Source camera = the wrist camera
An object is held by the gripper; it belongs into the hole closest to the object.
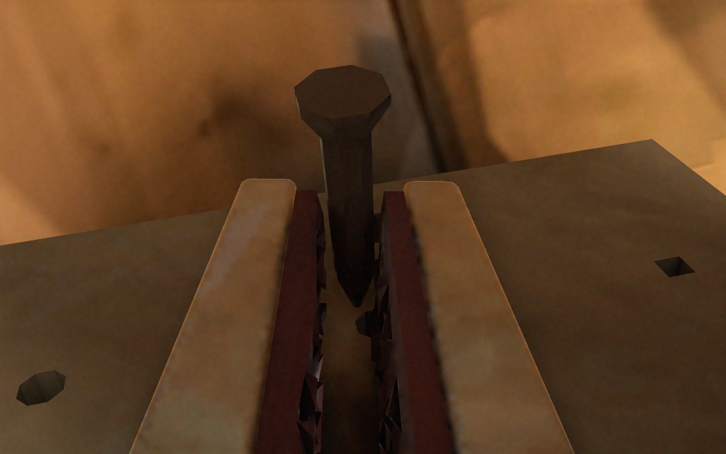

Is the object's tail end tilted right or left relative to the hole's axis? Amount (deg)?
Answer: Right, 1 deg
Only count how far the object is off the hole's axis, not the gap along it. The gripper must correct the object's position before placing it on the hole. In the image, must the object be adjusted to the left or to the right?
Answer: To the right
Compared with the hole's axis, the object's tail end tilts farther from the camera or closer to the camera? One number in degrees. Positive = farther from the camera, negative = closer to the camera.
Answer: -10
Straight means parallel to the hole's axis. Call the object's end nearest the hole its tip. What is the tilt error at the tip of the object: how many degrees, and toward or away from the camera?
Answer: 10° away from the camera
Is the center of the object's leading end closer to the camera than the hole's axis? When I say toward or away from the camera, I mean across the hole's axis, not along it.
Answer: Yes
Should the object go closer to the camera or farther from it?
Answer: Farther
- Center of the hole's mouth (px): (377,323)
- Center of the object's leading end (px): (357,304)
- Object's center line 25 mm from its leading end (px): (343,116)
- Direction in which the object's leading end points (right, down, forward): [0.04, 0.73, 0.68]
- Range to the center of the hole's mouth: 8.3 cm
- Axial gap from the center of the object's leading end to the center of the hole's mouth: 4 mm
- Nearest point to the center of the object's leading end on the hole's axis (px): (375,298)
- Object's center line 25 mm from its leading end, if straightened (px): (337,92)
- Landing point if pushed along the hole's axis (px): (359,329)
